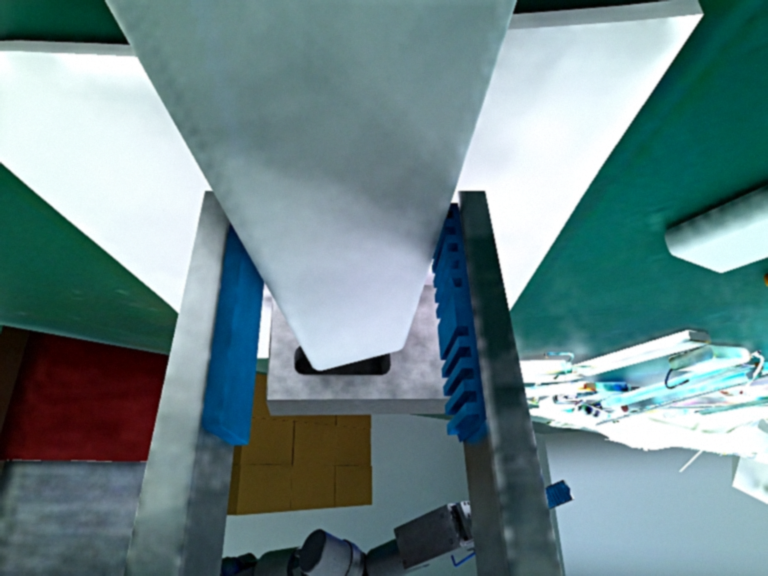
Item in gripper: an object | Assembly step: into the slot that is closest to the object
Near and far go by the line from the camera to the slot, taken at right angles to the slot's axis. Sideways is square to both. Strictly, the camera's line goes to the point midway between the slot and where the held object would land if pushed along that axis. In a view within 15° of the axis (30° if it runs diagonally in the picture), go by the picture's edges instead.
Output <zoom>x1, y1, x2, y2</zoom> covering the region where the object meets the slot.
<zoom>200, 50, 570, 420</zoom>
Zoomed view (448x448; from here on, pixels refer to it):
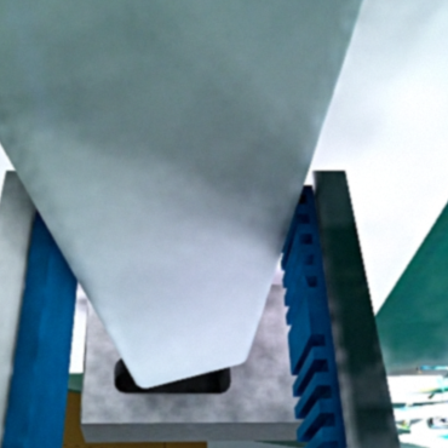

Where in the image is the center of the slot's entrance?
(173, 375)

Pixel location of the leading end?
(190, 359)

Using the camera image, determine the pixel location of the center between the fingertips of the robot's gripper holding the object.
(179, 211)

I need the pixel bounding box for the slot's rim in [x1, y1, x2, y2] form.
[113, 356, 231, 393]

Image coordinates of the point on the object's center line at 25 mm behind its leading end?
(188, 340)

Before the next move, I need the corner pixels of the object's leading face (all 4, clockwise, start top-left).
(129, 357), (241, 329), (251, 361), (136, 390)

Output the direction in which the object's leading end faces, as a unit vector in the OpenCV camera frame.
[-0.04, 0.35, 0.93]

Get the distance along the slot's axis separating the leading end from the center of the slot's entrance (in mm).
8.8

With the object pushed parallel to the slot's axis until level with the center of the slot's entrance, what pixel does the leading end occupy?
(187, 366)

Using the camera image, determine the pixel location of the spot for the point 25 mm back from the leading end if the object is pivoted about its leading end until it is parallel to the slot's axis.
(200, 337)

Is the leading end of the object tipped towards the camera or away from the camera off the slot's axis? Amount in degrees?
5 degrees away

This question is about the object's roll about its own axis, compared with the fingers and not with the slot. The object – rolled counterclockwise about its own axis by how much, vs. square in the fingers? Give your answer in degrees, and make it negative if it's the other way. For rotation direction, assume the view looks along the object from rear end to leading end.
13

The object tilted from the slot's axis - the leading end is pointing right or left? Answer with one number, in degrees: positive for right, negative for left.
7

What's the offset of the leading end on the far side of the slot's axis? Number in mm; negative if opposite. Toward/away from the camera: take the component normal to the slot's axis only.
5.2

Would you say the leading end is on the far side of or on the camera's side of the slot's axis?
far side

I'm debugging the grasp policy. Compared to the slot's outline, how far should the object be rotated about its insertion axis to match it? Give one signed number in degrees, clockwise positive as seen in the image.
13°

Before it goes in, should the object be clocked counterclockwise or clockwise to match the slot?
clockwise

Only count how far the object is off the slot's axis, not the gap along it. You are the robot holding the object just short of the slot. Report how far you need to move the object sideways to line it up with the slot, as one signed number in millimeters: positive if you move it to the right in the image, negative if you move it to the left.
-3.3 mm

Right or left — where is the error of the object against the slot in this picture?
Right
